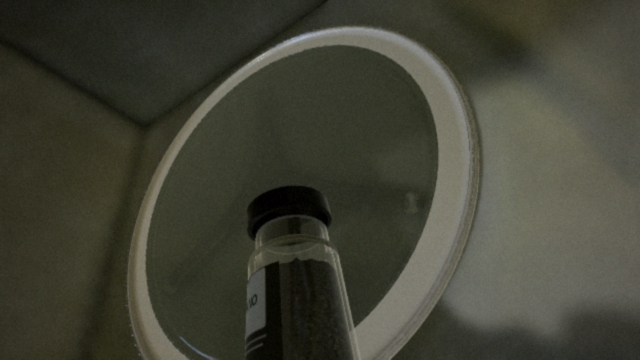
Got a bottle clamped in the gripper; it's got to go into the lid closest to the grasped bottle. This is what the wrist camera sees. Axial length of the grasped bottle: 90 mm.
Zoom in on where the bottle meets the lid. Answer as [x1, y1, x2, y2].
[190, 140, 410, 360]
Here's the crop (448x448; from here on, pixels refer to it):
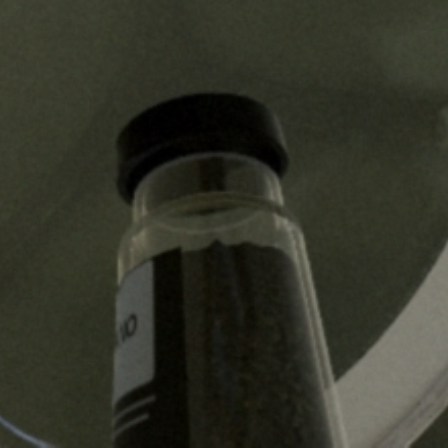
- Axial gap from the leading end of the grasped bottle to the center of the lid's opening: 3.9 mm
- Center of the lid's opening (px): [205, 178]
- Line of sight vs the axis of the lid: 62 deg
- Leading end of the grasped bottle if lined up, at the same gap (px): [207, 192]
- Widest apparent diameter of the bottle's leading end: 145 px
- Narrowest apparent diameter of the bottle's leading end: 80 px
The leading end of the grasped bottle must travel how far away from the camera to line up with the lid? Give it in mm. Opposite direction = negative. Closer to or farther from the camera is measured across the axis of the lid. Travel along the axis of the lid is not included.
-2.4
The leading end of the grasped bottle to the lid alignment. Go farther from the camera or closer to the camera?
Closer
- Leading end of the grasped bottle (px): [208, 196]
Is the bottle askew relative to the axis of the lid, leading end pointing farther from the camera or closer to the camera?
Farther
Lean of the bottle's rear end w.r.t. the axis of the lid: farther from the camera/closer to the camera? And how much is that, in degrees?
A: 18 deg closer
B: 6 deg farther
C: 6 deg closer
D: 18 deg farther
C
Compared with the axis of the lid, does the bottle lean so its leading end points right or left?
Right
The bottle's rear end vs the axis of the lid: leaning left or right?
Left
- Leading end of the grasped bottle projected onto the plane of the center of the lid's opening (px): [206, 183]
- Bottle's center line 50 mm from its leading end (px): [227, 413]
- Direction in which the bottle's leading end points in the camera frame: [-0.15, -0.71, 0.69]
